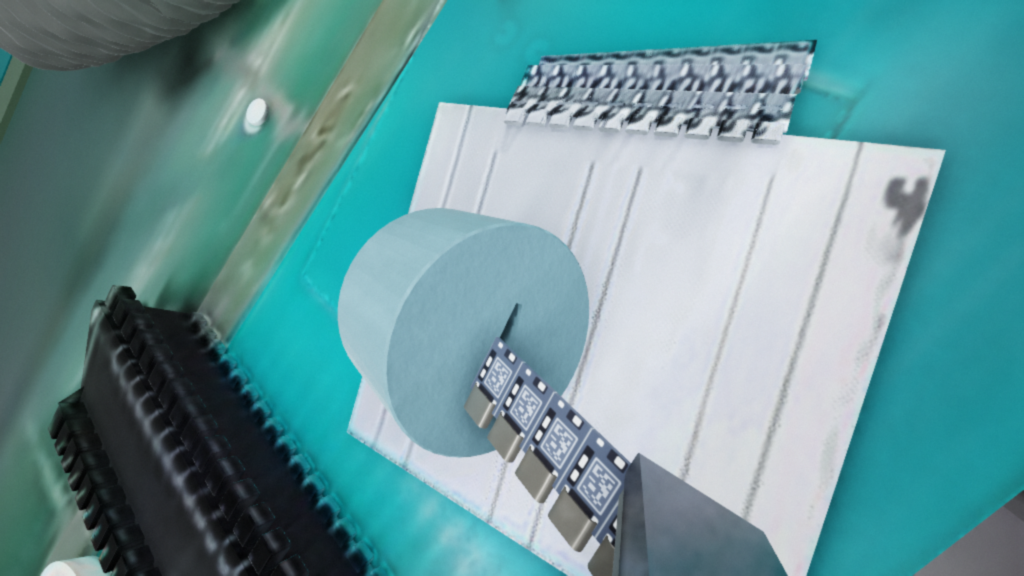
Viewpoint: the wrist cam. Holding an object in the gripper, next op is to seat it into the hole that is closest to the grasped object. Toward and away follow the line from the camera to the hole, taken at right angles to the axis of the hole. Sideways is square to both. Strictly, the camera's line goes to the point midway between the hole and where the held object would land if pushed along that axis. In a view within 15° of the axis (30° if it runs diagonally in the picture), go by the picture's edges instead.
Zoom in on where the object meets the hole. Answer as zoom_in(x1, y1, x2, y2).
zoom_in(400, 230, 700, 530)
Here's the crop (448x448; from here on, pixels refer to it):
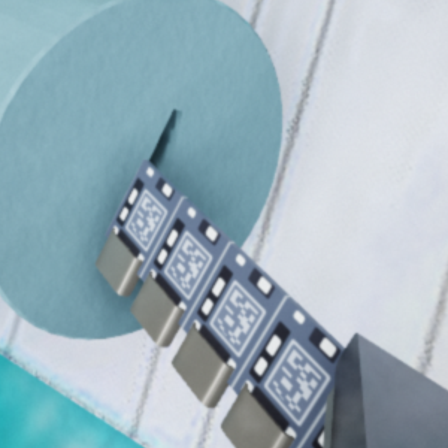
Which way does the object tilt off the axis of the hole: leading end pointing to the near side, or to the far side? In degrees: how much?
near side, 9 deg
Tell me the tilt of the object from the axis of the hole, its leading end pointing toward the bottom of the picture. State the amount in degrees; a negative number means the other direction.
-8
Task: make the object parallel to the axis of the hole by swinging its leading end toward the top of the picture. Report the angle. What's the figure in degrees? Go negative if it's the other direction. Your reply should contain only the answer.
-8
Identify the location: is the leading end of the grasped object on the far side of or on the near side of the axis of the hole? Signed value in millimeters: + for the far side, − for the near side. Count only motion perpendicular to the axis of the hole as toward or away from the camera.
-5.2
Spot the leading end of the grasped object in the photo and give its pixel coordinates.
[120, 208]
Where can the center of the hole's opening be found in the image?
[156, 173]
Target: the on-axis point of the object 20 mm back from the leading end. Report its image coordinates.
[194, 289]
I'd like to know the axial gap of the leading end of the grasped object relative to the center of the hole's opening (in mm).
3.1 mm
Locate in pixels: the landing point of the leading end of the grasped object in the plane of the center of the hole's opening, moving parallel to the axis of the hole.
[110, 201]
